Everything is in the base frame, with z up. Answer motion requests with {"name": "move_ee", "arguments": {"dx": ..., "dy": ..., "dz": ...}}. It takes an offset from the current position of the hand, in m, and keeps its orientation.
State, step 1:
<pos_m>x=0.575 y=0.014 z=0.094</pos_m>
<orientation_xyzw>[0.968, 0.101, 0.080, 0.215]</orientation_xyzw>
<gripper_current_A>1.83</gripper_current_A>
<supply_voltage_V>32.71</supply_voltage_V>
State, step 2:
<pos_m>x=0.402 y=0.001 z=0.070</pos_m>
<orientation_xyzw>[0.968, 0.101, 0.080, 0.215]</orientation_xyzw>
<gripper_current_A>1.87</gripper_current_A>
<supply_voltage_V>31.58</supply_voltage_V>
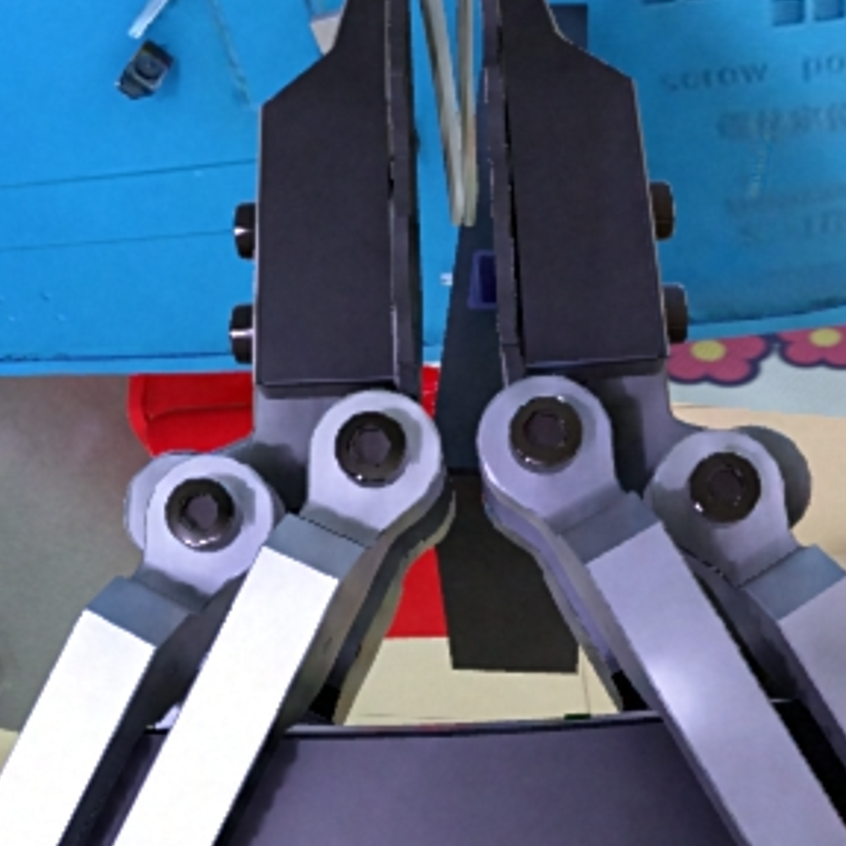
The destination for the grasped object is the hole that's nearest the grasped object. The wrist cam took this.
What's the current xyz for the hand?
x=0.402 y=0.001 z=0.070
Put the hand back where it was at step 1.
{"name": "move_ee", "arguments": {"dx": 0.173, "dy": 0.013, "dz": 0.024}}
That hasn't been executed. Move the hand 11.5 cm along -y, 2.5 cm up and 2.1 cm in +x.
{"name": "move_ee", "arguments": {"dx": 0.021, "dy": -0.115, "dz": 0.025}}
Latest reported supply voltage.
31.58 V
